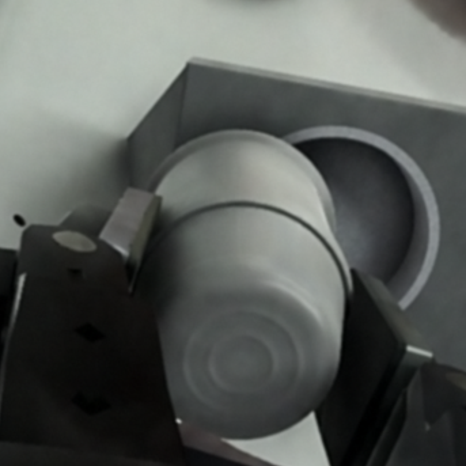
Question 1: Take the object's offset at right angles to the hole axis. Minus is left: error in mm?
-20.0 mm
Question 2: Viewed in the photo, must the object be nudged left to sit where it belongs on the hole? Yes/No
No
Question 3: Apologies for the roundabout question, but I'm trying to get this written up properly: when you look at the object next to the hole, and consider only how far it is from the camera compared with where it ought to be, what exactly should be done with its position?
Move it farther from the camera
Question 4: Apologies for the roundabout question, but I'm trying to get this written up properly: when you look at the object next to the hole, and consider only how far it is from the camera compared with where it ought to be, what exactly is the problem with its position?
It's too close to the camera
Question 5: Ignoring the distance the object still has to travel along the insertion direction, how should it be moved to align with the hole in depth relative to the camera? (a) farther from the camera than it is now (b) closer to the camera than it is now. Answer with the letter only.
a
